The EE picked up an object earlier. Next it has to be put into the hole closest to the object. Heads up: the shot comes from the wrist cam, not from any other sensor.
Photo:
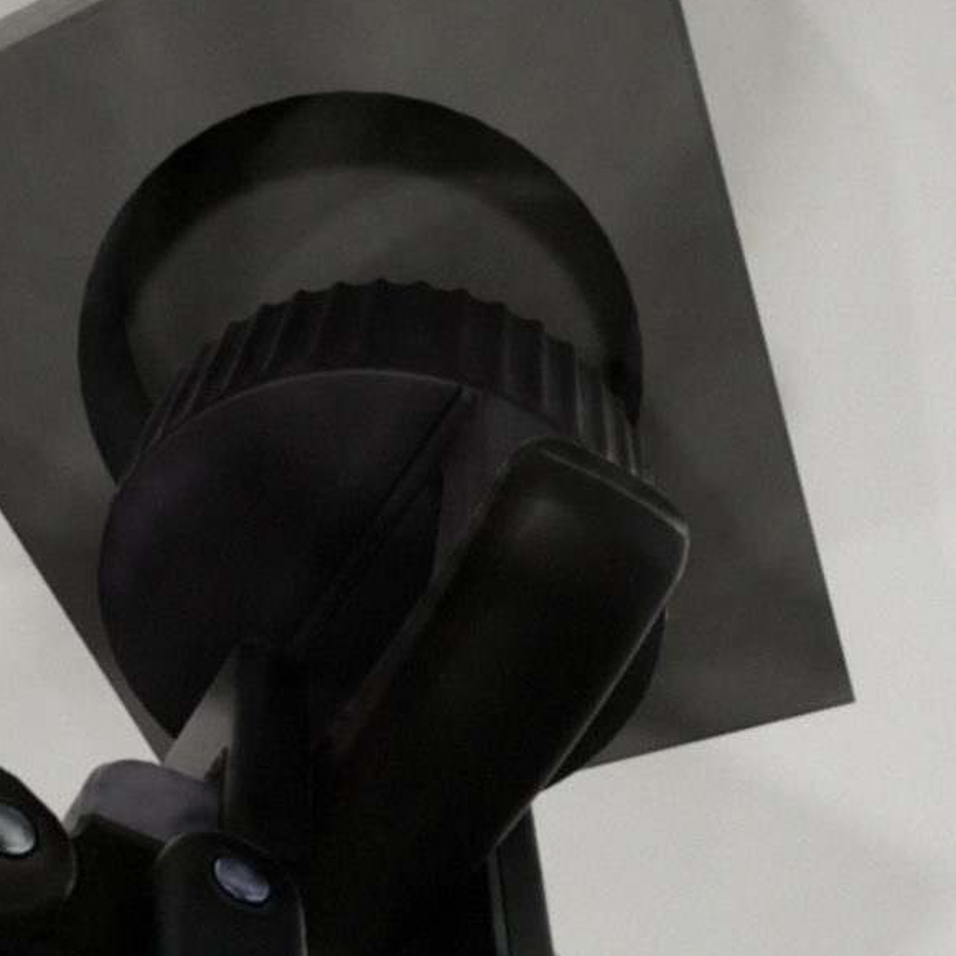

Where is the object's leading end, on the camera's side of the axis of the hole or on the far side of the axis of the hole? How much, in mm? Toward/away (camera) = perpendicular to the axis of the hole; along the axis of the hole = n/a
14.3 mm to the far side
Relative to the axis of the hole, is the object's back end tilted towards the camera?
No
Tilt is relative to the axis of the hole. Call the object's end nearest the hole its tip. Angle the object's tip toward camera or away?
away
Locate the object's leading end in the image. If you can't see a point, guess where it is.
[391, 524]
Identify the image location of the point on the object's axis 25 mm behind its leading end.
[372, 642]
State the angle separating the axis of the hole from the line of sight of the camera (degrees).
25
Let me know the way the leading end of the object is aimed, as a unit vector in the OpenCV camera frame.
[0.12, -0.68, 0.72]
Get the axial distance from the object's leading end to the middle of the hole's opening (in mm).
5.9
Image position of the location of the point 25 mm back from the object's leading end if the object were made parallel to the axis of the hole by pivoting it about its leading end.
[375, 630]
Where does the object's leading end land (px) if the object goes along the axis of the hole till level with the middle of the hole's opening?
[394, 502]
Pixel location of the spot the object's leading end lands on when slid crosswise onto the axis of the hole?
[351, 414]
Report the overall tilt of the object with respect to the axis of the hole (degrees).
4
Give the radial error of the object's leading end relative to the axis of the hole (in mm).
16.2
